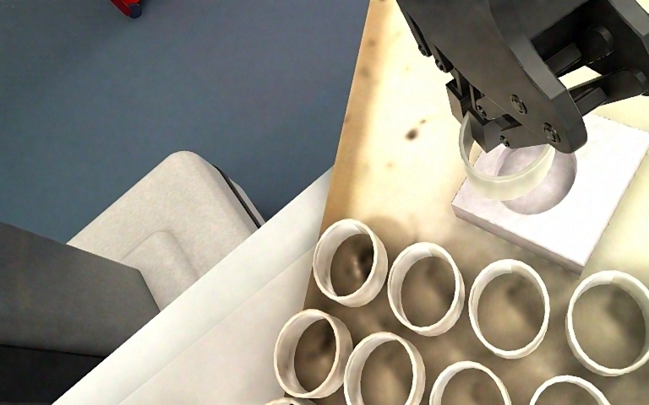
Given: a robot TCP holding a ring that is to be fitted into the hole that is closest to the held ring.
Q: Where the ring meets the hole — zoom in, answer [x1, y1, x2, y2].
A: [419, 90, 649, 320]
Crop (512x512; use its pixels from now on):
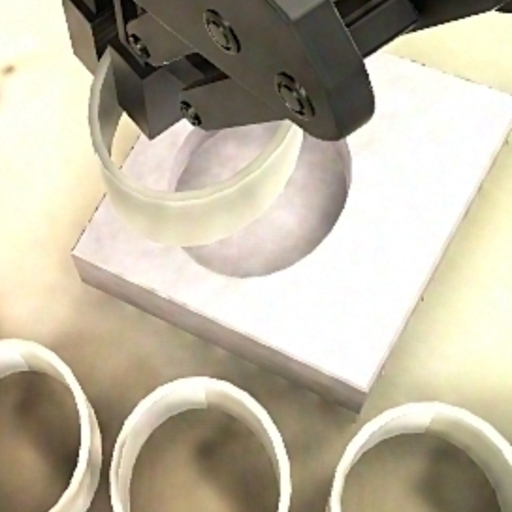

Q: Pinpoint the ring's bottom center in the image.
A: (199, 141)

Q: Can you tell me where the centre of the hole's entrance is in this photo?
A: (256, 181)

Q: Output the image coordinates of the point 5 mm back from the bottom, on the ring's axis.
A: (198, 127)

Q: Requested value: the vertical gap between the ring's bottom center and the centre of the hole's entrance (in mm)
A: 32

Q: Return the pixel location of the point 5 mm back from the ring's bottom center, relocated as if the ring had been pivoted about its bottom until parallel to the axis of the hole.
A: (198, 127)

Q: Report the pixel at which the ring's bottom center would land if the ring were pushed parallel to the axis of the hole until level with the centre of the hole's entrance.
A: (206, 217)

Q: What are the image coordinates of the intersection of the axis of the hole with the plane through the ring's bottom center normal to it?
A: (257, 99)

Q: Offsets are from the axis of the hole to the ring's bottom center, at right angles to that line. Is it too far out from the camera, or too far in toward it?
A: Too far in toward the camera, 6 mm.
